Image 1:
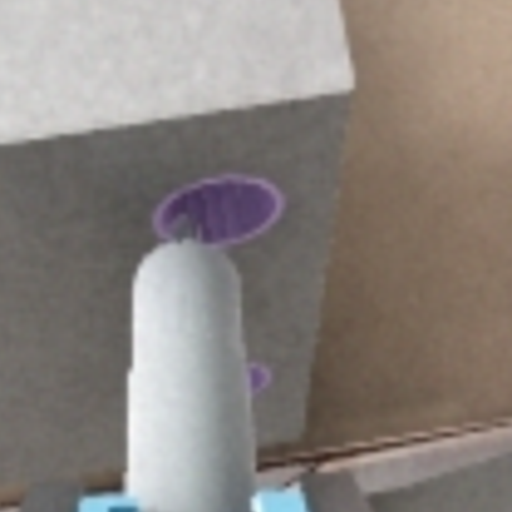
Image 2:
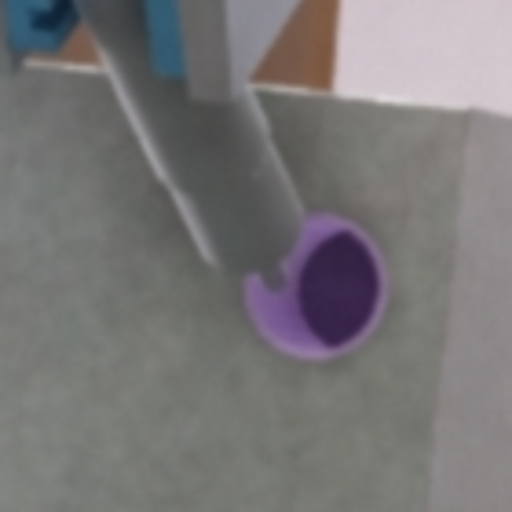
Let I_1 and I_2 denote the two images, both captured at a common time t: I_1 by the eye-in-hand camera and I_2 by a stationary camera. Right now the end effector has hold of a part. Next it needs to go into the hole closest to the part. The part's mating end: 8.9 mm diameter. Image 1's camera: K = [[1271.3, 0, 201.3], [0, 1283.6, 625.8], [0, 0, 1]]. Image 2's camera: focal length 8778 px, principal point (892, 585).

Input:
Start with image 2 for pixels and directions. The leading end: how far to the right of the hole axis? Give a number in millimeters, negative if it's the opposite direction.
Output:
-3.0
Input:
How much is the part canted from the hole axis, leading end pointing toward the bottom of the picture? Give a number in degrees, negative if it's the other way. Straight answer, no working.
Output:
+29
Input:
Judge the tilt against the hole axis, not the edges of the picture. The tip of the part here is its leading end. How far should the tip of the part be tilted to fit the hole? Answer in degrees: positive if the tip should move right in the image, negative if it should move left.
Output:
-3°
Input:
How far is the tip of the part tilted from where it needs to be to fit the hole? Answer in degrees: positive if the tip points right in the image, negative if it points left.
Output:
+3°
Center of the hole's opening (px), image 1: (218, 213)
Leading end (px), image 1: (185, 222)
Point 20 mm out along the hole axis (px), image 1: (253, 422)
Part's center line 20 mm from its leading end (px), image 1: (189, 364)
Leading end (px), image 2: (278, 285)
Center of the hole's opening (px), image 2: (315, 285)
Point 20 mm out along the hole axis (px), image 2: (260, 278)
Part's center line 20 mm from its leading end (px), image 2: (218, 159)
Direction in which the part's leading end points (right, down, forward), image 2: [0.18, 0.47, 0.86]
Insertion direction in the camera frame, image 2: [0.15, -0.01, 0.99]
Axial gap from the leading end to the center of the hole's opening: 0.2 mm
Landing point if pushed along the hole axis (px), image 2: (279, 286)
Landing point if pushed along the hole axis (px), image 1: (185, 220)
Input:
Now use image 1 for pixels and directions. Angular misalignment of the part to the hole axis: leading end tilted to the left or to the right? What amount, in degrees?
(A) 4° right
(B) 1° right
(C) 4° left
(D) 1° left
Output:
A
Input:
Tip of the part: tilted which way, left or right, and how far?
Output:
4° to the right
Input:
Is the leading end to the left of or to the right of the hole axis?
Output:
Left
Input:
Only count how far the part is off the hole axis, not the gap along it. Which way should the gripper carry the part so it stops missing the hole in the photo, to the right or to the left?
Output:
It should carry it to the right.
